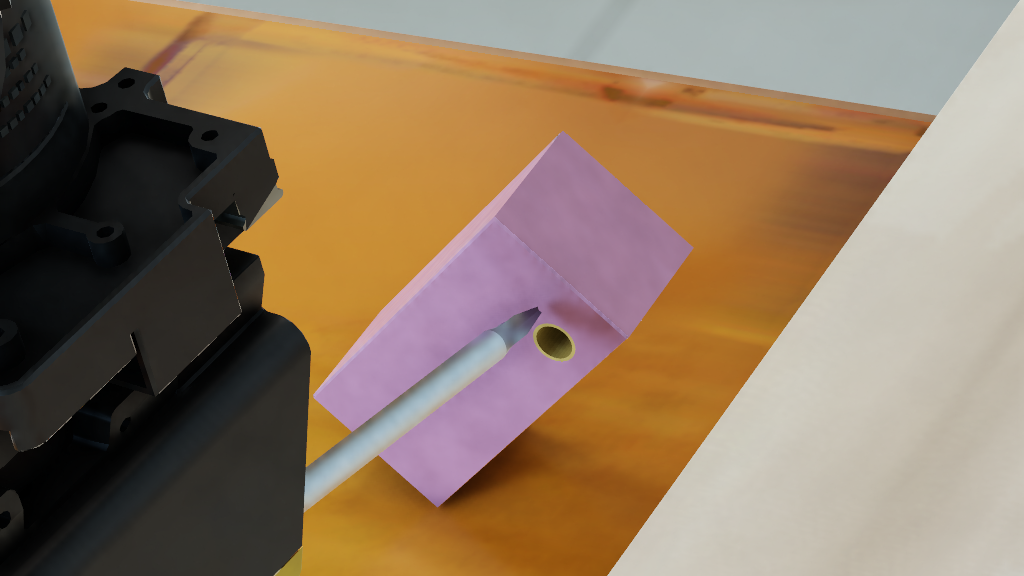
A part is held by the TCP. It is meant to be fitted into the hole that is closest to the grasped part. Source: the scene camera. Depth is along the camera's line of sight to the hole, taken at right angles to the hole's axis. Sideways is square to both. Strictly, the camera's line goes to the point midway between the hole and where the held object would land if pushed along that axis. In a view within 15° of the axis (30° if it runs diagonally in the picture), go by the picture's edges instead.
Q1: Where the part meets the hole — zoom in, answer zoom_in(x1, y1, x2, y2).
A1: zoom_in(400, 170, 660, 430)
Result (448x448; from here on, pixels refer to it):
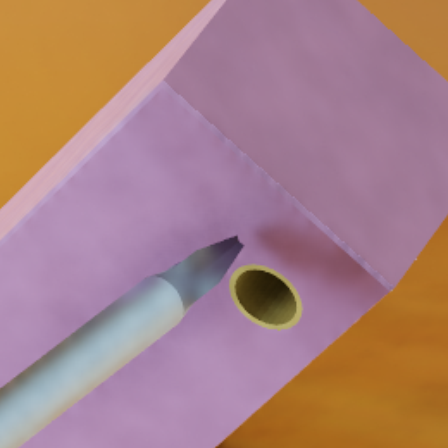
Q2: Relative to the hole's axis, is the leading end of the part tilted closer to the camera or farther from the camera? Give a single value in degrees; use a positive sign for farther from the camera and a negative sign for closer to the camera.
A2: 1.2
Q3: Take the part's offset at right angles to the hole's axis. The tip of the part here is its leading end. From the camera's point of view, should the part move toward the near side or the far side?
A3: Toward the far side.
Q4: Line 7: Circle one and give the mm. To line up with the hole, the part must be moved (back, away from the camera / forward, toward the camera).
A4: Back, away from the camera, 6 mm
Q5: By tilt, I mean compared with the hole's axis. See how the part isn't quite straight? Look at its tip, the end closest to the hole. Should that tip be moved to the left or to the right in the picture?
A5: Left
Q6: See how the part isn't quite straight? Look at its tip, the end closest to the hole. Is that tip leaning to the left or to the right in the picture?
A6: Right
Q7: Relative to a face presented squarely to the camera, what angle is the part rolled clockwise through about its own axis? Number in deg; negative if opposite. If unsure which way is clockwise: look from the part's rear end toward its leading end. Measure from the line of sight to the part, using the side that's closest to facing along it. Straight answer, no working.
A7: 3.6
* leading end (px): [236, 242]
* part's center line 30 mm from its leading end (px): [57, 380]
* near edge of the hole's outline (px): [279, 278]
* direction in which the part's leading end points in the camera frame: [0.58, -0.44, 0.68]
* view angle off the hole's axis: 47.3°
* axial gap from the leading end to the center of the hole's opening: 2 mm
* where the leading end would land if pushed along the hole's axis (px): [246, 230]
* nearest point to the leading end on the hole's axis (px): [256, 309]
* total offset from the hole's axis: 8 mm
